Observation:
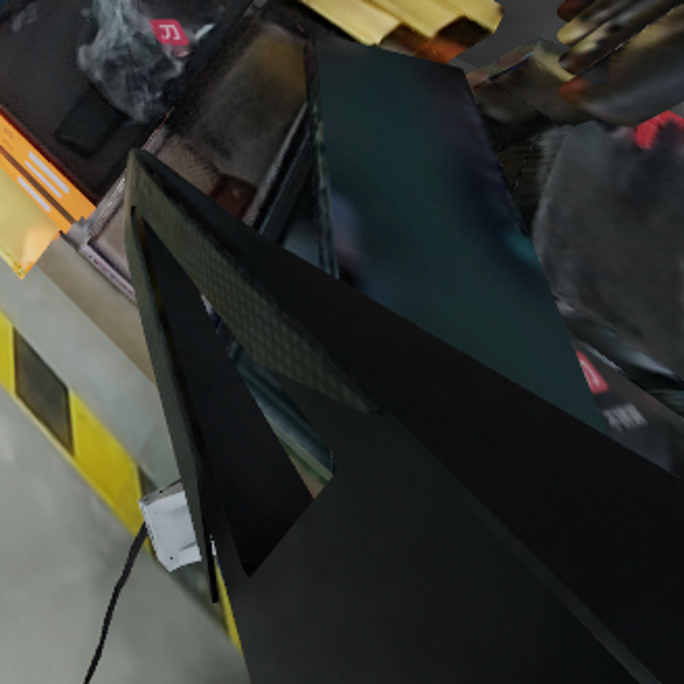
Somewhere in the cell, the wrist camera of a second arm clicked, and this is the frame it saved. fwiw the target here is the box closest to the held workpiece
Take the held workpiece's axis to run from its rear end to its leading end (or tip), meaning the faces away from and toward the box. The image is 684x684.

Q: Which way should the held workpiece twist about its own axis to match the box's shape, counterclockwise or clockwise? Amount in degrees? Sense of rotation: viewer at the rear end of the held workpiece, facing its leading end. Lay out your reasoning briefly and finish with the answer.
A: Across its leading end, its midline runs from (370, 62) to (476, 568)
Matched to the box, that would run from (438, 88) to (345, 476)
So it's rolled about 19° counterclockwise
So: clockwise, 19 degrees

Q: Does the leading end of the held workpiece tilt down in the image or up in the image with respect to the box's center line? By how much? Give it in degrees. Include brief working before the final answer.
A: Leading end at (404, 227)
20 mm back along its center line: (426, 217)
If it were straight, that would be at (430, 221)
The difference has a component of 4.8 px up in the image
At about 2.09 px/mm, that's 4.8 / 2.09 = 2.3 mm
Its rear end leans asin(2.3 / 20) = 7° that way, so its leading end points down in the image
So: down, 7 degrees

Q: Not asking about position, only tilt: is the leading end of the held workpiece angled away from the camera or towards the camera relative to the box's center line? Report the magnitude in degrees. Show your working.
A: Leading end at (404, 227)
20 mm back along its center line: (426, 217)
If it were straight, that would be at (430, 221)
The difference has a component of 0.7 px towards the camera
At about 1.32 px/mm, that's 0.7 / 1.32 = 0.5 mm
Its rear end leans asin(0.5 / 20) = 1° that way, so its leading end points away from the camera
So: away, 1 degree
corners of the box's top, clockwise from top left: (361, 55), (503, 136), (434, 576), (219, 370)
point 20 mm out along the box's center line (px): (409, 226)
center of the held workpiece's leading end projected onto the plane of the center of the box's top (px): (384, 233)
